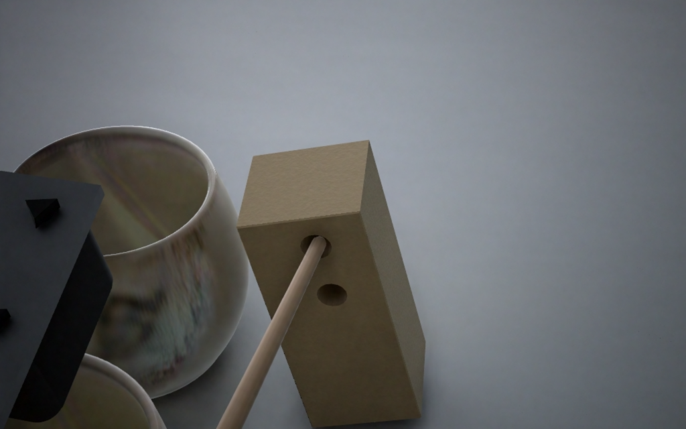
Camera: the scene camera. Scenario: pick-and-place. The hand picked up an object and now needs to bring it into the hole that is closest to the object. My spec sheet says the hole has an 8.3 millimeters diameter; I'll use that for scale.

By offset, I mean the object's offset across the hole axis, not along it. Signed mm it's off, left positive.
-1.0 mm
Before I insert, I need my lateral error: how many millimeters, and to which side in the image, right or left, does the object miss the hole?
1.0 mm, right
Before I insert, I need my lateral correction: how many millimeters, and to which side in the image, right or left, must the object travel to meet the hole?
1.0 mm, left
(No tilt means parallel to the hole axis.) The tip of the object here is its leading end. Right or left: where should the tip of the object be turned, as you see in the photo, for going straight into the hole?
left
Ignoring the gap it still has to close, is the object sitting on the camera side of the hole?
Yes
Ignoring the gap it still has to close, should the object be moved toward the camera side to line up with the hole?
No
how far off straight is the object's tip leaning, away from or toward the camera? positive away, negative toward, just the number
+5°
